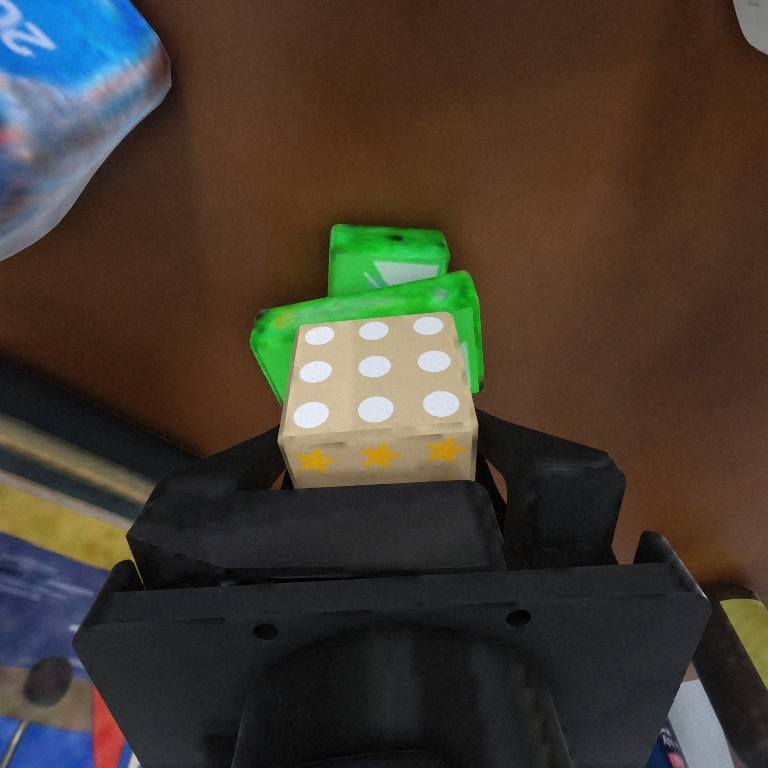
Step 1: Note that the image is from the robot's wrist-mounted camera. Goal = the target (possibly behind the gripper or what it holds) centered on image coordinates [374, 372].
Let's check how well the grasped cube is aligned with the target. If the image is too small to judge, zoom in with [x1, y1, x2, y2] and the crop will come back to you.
[190, 170, 570, 550]
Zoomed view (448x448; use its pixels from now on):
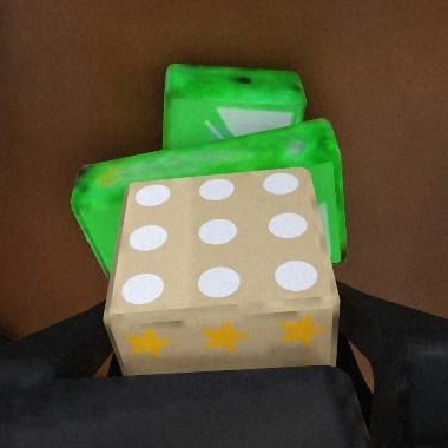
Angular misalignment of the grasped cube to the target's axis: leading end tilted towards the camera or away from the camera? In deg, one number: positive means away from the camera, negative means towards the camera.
0
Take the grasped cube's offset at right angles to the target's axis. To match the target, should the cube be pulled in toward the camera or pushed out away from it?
Pushed out
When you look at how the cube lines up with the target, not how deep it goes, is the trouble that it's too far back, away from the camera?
No
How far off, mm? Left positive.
-2 mm
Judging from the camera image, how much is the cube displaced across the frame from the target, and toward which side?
2 mm toward the right
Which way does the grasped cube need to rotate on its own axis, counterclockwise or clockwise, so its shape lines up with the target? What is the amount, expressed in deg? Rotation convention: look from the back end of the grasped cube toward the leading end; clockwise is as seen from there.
Counterclockwise, 6°
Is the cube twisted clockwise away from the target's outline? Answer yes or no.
Yes
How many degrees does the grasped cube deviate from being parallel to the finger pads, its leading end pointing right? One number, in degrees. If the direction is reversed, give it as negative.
0
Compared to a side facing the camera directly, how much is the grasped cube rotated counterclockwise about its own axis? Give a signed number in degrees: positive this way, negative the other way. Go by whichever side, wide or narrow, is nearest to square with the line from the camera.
+4
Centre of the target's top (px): (217, 238)
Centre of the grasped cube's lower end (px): (224, 239)
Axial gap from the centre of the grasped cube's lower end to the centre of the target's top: 5 mm
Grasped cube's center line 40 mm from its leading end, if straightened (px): (231, 338)
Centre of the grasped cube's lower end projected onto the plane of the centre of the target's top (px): (224, 229)
